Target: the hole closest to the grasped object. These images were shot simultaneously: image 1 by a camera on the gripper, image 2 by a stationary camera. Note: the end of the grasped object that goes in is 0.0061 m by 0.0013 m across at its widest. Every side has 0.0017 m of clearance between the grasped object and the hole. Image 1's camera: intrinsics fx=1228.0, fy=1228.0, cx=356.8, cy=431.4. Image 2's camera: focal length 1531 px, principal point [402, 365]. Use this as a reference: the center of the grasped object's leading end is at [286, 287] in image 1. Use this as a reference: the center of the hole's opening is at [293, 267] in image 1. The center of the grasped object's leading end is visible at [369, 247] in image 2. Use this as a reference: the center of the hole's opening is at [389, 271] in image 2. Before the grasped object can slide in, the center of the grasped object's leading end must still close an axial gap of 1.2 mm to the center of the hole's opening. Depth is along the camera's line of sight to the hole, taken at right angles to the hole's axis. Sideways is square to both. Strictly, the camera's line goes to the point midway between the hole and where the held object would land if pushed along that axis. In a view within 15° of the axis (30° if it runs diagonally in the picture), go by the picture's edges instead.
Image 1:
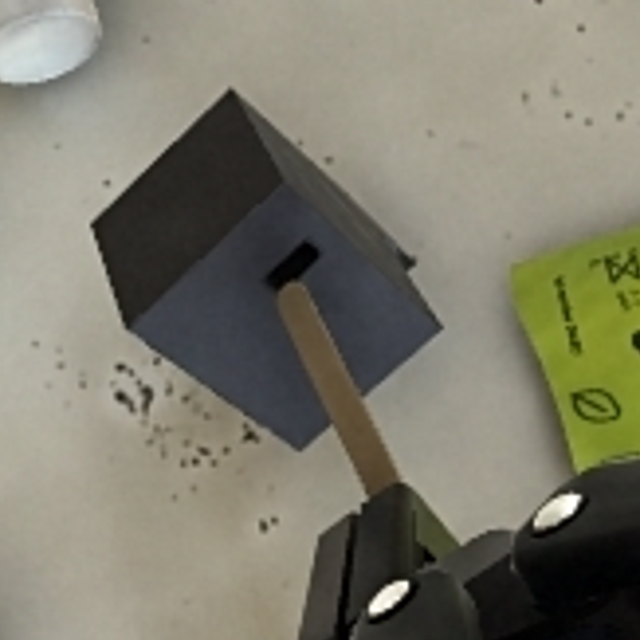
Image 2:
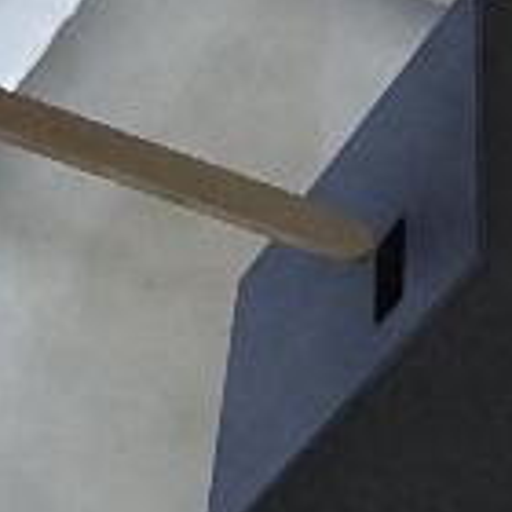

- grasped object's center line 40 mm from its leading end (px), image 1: [378, 479]
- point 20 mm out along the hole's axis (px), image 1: [331, 340]
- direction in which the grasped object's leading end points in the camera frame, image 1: [-0.36, -0.74, 0.57]
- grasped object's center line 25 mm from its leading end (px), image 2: [64, 134]
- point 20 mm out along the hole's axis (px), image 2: [154, 164]
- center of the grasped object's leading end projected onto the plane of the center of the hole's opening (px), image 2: [382, 253]
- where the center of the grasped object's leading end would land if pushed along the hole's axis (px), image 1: [283, 283]
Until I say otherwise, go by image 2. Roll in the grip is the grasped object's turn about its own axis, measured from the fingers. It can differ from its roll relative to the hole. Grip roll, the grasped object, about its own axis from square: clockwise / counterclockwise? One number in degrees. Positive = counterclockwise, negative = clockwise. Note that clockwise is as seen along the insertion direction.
11
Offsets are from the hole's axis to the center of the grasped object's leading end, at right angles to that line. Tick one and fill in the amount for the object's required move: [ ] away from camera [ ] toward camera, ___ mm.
Toward camera, 3.0 mm
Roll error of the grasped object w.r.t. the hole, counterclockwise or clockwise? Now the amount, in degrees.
counterclockwise, 8°
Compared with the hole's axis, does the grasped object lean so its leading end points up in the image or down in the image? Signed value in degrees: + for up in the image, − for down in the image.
4
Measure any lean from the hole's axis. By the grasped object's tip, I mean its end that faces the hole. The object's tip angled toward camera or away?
toward
